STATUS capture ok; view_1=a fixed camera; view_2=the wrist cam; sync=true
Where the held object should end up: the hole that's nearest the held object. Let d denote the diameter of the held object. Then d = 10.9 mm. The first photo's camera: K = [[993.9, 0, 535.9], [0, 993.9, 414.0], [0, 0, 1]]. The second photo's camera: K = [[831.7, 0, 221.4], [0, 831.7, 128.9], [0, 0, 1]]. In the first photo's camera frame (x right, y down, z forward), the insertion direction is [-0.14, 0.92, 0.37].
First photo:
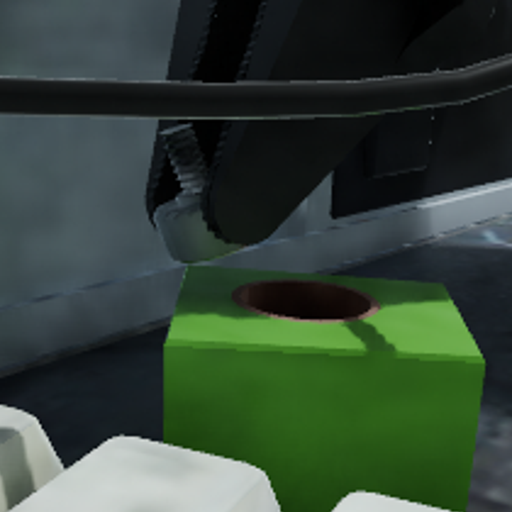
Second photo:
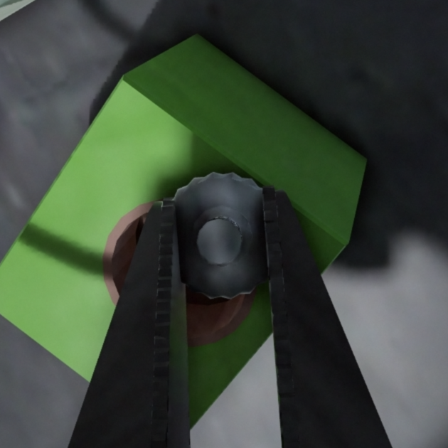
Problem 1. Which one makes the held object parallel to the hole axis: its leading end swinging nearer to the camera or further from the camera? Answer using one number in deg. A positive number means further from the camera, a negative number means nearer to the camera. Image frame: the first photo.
-2
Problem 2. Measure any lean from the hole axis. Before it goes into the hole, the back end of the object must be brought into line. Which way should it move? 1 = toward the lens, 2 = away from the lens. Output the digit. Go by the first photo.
2
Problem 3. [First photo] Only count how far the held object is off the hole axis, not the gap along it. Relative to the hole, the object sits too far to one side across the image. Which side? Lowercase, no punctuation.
left
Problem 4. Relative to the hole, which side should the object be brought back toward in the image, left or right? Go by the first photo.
Right
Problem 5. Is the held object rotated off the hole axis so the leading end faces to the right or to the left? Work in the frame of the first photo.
right
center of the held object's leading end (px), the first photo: (221, 244)
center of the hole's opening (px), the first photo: (307, 299)
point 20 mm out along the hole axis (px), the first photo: (317, 117)
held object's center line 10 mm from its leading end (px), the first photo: (185, 155)
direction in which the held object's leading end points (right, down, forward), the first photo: [0.22, 0.85, 0.47]
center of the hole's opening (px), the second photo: (178, 274)
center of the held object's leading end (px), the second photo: (223, 232)
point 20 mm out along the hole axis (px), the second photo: (109, 378)
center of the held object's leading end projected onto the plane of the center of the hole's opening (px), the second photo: (235, 212)
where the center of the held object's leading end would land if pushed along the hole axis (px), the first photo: (220, 291)
